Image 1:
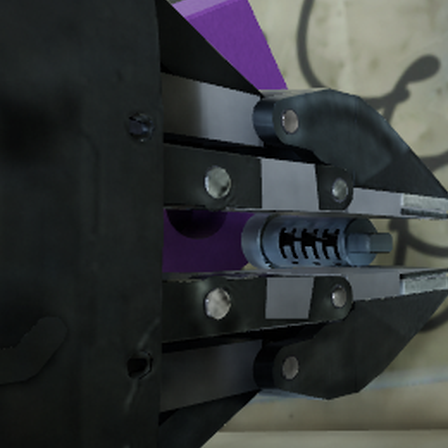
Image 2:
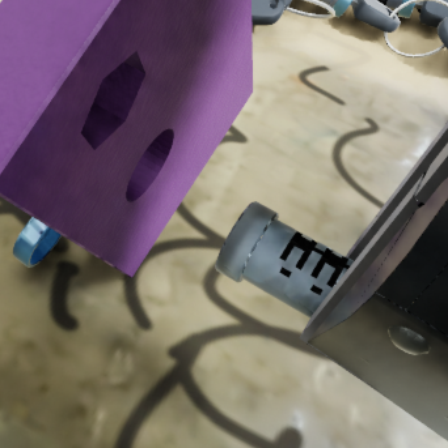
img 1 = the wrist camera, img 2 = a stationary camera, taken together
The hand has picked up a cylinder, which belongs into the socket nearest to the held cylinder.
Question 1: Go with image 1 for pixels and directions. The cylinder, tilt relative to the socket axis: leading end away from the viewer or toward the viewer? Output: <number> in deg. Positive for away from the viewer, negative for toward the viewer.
2.3
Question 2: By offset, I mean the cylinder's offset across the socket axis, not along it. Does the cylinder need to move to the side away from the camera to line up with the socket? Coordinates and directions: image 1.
Yes
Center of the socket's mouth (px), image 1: (198, 205)
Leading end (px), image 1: (266, 240)
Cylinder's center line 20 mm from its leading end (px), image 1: (339, 242)
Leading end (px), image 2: (234, 235)
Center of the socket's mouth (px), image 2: (150, 165)
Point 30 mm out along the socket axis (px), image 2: (279, 242)
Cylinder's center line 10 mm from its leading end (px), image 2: (284, 262)
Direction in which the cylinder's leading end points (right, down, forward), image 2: [-0.82, -0.47, 0.33]
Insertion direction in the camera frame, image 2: [-0.81, -0.50, 0.31]
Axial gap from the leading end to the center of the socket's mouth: 23.1 mm
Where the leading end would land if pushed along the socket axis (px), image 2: (131, 172)
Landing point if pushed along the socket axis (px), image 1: (181, 238)
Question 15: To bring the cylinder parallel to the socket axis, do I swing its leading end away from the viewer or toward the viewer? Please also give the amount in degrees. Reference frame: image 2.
1.4 deg toward
